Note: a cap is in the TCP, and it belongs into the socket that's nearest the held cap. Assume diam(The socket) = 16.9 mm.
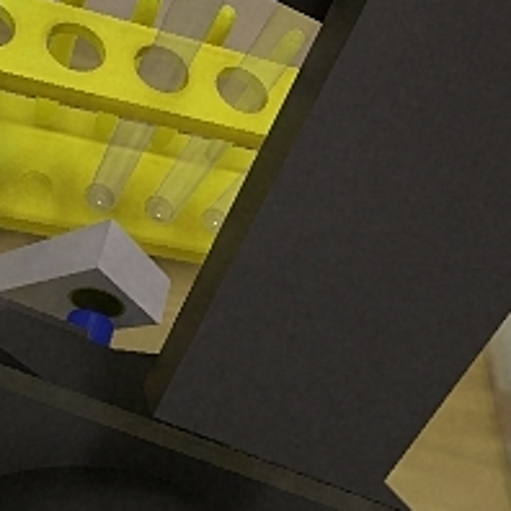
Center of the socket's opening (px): [96, 303]
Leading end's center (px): [91, 319]
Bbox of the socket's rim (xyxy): [71, 288, 122, 316]
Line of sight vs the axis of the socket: 62.1°
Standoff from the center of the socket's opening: 4.0 mm
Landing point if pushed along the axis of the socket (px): [94, 309]
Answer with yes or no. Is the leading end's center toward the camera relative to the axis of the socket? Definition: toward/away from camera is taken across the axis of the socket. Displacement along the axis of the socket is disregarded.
No
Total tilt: 5.1°
